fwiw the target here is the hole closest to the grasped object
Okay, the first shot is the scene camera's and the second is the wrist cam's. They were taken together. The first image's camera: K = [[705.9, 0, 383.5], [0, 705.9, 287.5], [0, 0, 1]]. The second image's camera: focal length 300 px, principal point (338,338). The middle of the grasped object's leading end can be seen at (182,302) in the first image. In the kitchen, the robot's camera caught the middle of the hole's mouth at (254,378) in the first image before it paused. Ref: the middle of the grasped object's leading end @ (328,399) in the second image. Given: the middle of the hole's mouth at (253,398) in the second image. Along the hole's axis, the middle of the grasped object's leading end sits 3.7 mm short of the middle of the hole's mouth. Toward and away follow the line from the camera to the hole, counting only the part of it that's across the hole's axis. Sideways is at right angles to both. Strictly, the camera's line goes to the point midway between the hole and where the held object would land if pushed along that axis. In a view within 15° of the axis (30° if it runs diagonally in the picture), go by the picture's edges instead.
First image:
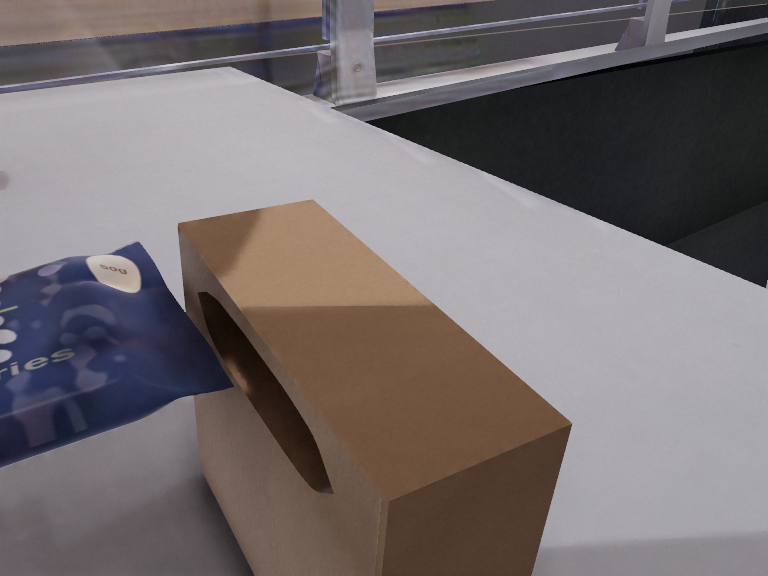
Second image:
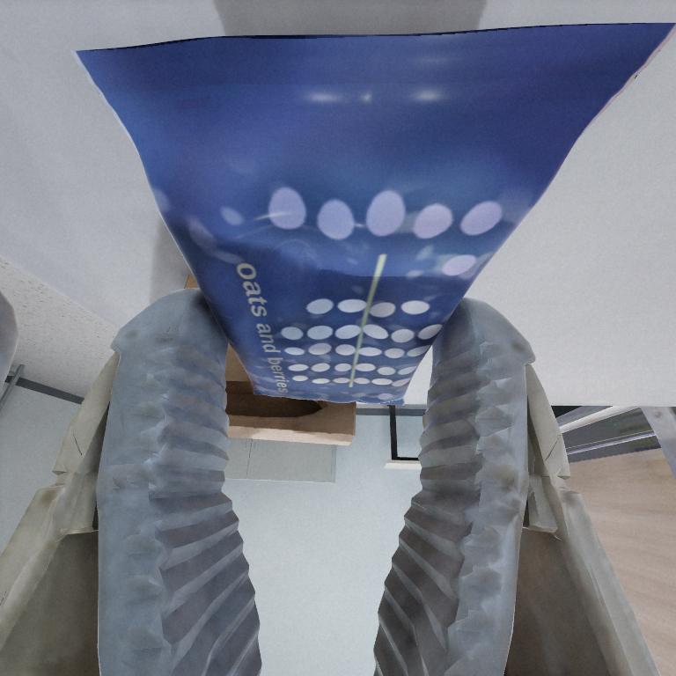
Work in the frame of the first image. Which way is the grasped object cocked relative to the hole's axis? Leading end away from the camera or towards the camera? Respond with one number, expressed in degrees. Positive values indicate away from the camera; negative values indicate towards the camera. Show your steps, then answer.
If it were straight, the grasped object would be seen about 78° from end-on
It's seen about 80° from end-on
Its rear end leans 80 - 78 = 2° away from the camera, so its leading end points towards the camera
Answer: -2
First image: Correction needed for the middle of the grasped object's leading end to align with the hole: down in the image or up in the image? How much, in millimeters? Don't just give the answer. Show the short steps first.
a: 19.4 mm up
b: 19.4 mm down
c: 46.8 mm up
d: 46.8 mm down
Leading end at (182,302), hole at (254,378)
Gap along the axis ≈ 3.7 mm
Pushed straight in, it lands at (197,299)
Its miss has a component of 90.0 px up in the image
Scale that way ≈ 4.64 px/mm
Offset = 90.0 / 4.64 = 19.4 mm
Answer: b
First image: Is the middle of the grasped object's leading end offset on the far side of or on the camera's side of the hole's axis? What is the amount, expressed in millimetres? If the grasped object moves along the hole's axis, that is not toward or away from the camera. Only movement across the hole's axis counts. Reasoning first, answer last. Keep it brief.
The first image: leading end at (182,302), hole at (254,378)
The second image: leading end at (328,399), hole at (253,398)
Let g be the gap along the axis, d the offset away from the first image's camera, and s the offset downward in the first image
s ≈ -19.4 mm
In the first image it looks 11.1 mm out along the axis: 0.96 g + 0.28 d + 0.02 s = 11.1
In the second image it looks 25.1 mm across the axis (right is positive): 0.99 d + 0.15 s = 25.1
Solving: g = 3.7 mm, d = 28.3 mm
Answer: Far side, 28.3 mm
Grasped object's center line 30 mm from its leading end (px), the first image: (43,343)
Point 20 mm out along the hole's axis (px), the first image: (152,408)
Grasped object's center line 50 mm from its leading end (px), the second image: (331,345)
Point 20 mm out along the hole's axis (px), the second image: (243,385)
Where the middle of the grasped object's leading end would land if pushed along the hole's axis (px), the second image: (328,401)
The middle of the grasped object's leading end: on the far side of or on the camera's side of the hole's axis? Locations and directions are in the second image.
Camera's side
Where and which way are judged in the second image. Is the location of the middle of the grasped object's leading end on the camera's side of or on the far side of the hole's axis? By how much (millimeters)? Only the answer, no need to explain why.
Camera's side, 14.0 mm
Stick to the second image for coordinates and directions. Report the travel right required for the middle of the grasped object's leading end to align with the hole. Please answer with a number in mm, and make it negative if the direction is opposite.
-31.3
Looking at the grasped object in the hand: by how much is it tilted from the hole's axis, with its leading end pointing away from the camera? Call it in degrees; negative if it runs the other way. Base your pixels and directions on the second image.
-4
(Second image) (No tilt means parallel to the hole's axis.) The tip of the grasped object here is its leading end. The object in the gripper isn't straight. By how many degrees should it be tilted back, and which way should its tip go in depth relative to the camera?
4°, tip away from the camera
